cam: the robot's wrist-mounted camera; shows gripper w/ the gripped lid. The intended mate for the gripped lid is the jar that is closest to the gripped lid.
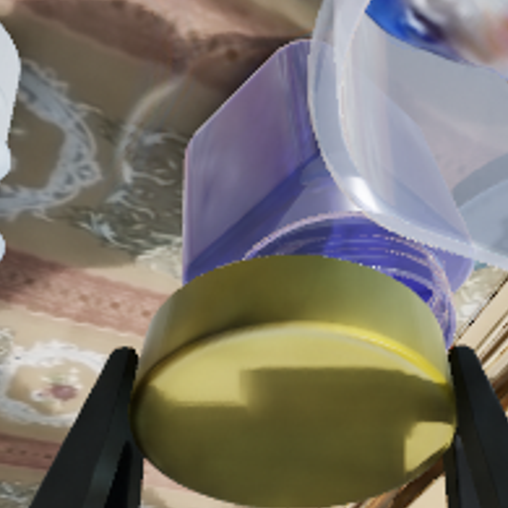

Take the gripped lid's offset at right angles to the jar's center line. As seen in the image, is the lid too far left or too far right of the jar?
Too far left

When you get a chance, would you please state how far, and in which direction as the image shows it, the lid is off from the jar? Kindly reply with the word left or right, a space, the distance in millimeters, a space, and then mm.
left 11.5 mm

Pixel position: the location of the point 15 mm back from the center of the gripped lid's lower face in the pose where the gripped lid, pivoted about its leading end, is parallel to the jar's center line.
(305,432)

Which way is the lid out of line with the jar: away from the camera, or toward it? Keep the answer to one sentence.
It is out of line toward the camera.

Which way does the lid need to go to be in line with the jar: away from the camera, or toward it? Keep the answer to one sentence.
It needs to go away from the camera.

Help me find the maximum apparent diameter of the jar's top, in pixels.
224 px

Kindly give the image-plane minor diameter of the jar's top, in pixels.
137 px

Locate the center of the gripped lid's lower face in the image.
(295,363)

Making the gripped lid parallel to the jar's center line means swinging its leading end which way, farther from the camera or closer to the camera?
Closer

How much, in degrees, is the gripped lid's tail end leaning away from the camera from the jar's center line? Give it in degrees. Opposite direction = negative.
-2

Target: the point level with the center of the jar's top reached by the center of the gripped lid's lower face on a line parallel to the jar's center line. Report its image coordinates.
(287,299)

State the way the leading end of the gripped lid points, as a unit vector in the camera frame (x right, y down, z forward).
[-0.03, -0.65, 0.76]

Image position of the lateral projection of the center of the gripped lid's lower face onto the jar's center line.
(361,407)

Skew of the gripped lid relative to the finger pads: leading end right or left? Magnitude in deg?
0°

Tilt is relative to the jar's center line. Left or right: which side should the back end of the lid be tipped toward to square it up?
Right

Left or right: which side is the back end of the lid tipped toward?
Left

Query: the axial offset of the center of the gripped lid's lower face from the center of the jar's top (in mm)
16.5 mm

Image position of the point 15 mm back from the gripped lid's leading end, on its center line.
(294,432)

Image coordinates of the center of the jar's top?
(348,346)
